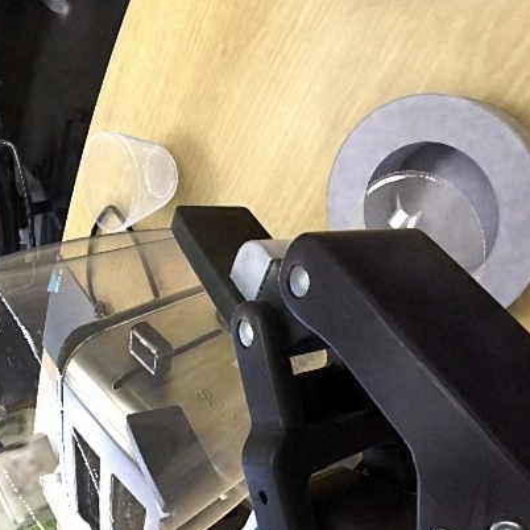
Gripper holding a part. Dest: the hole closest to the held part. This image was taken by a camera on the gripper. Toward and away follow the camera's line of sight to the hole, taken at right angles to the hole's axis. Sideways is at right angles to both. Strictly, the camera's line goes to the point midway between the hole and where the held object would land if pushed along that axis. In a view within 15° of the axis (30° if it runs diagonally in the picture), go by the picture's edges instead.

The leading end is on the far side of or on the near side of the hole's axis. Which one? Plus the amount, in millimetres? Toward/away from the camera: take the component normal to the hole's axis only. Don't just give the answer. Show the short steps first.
Leading end at (412,247), hole at (427,215)
Gap along the axis ≈ 23.5 mm
Pushed straight in, it lands at (428,238)
Its miss has a component of 9.8 px to the far side
Scale that way ≈ 1.63 px/mm
Offset = 9.8 / 1.63 = 6.0 mm
Final answer: far side, 6.0 mm

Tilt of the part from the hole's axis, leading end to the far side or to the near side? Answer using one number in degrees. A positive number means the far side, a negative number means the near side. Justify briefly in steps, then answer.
If it were straight, the part would be seen about 26° from end-on
It's seen about 27° from end-on
Its rear end leans 27 - 26 = 1° to the far side, so its leading end points to the near side
Final answer: -1

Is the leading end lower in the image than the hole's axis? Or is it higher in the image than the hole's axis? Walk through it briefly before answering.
Leading end at (412,247), hole at (427,215)
Gap along the axis ≈ 23.5 mm
Pushed straight in, it lands at (428,238)
Its miss has a component of 20.3 px toward the bottom of the picture
Scale that way ≈ 1.78 px/mm
Offset = 20.3 / 1.78 = 11.4 mm
Final answer: lower

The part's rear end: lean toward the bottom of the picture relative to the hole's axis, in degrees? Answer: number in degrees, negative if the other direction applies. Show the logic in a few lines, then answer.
Leading end at (412,247)
50 mm back along its center line: (365,272)
If it were straight, that would be at (367,272)
The difference has a component of 1.4 px toward the top of the picture
At about 2.29 px/mm, that's 1.4 / 2.29 = 0.6 mm
Its rear end leans asin(0.6 / 50) = 1° that way, so its leading end points toward the bottom of the picture
Final answer: -1

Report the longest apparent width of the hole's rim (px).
146 px

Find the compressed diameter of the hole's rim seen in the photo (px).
133 px

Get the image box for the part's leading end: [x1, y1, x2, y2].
[346, 170, 486, 319]

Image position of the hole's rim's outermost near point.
(489,181)

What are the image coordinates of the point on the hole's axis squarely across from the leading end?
(411,223)
